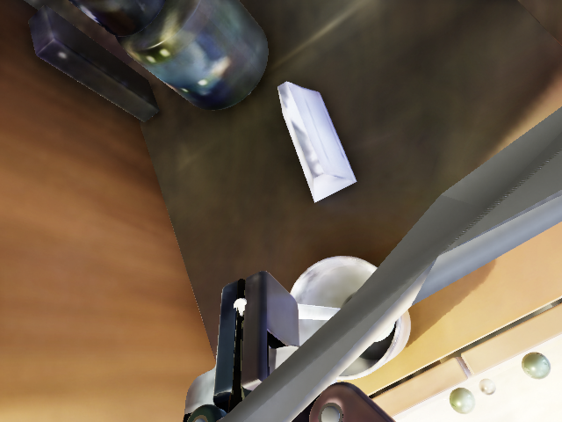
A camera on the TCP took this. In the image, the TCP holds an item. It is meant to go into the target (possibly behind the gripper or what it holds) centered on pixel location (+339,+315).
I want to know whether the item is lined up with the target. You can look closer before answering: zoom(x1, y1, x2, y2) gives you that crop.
zoom(240, 112, 550, 422)
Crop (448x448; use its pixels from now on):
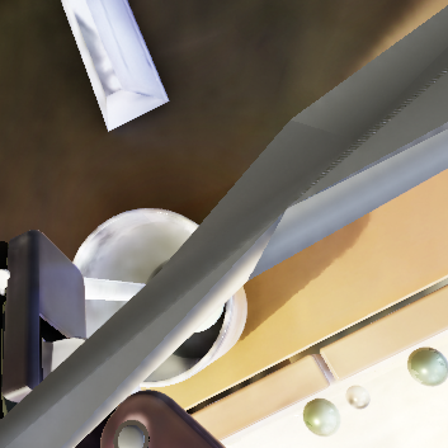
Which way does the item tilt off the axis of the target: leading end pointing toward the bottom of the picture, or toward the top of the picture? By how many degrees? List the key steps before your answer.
Leading end at [190, 296]
50 mm back along its center line: [143, 292]
If it were straight, that would be at [144, 283]
The difference has a component of 9.0 px toward the bottom of the picture
At about 3.32 px/mm, that's 9.0 / 3.32 = 2.7 mm
Its rear end leans asin(2.7 / 50) = 3° that way, so its leading end points toward the top of the picture
Answer: up, 3 degrees
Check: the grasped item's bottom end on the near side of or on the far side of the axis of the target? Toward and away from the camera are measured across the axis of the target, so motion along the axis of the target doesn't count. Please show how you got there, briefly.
Leading end at [190, 296], target at [144, 294]
Gap along the axis ≈ 3.4 mm
Pushed straight in, it lands at [192, 296]
Its miss has a component of 47.8 px to the near side
Scale that way ≈ 2.56 px/mm
Offset = 47.8 / 2.56 = 18.7 mm
Answer: near side
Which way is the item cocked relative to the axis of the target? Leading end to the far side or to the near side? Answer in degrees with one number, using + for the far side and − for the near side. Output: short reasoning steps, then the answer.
Leading end at [190, 296]
50 mm back along its center line: [143, 292]
If it were straight, that would be at [144, 283]
The difference has a component of 1.4 px to the near side
At about 3.11 px/mm, that's 1.4 / 3.11 = 0.5 mm
Its rear end leans asin(0.5 / 50) = 1° that way, so its leading end points to the far side
Answer: 1
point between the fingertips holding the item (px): [30, 260]
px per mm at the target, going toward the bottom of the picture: 2.6
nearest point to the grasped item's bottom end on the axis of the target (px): [141, 293]
